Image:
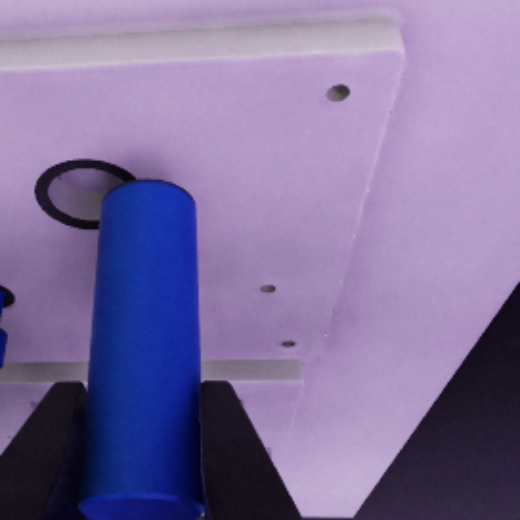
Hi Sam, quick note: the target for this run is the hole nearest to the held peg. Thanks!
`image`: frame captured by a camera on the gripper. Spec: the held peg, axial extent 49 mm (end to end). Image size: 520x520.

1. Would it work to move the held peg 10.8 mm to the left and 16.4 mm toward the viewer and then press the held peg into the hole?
No. That move goes the wrong way. Shift the held peg 10.8 mm to the left and 16.4 mm away from the viewer. Then slide it straight in.
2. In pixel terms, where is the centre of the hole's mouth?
(90, 197)
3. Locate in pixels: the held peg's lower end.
(148, 207)
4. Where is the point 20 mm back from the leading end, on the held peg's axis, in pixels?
(146, 311)
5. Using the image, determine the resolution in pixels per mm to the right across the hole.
5.0
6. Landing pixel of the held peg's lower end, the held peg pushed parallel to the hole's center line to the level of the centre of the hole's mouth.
(150, 144)
